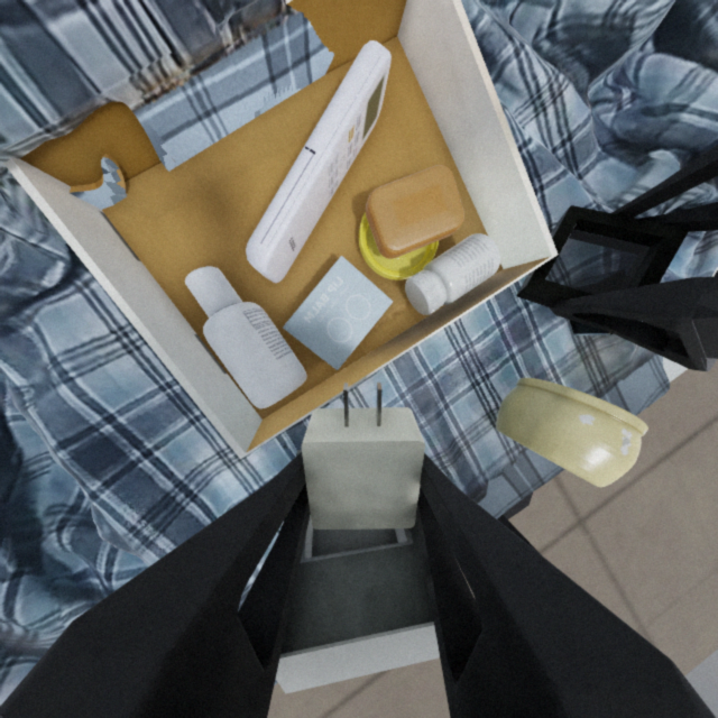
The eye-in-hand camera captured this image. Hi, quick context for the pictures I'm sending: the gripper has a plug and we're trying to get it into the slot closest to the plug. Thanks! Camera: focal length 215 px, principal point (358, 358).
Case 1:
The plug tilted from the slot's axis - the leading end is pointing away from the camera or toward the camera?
Toward
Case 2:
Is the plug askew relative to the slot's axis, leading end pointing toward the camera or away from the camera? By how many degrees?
Toward, 4°
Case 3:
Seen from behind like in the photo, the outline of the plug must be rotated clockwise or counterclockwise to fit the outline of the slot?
counterclockwise
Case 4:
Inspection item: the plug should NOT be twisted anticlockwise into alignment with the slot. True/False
False
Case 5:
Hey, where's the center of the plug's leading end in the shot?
(362, 505)
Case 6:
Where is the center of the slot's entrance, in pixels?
(354, 521)
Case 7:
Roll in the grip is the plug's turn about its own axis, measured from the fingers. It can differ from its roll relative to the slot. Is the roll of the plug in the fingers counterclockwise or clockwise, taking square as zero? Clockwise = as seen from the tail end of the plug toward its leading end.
Counterclockwise
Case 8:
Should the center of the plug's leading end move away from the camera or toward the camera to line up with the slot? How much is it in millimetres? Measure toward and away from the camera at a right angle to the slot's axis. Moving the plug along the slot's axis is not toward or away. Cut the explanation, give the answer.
Toward, 1 mm
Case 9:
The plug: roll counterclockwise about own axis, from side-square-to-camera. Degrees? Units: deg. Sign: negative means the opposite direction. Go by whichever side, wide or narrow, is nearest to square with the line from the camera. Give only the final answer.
+1
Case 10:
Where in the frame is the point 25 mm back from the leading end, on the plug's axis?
(362, 467)
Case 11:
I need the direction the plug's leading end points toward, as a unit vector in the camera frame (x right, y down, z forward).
[0.01, 0.93, 0.36]
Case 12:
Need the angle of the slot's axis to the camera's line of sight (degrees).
27°
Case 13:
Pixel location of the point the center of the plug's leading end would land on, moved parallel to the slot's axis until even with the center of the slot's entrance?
(363, 519)
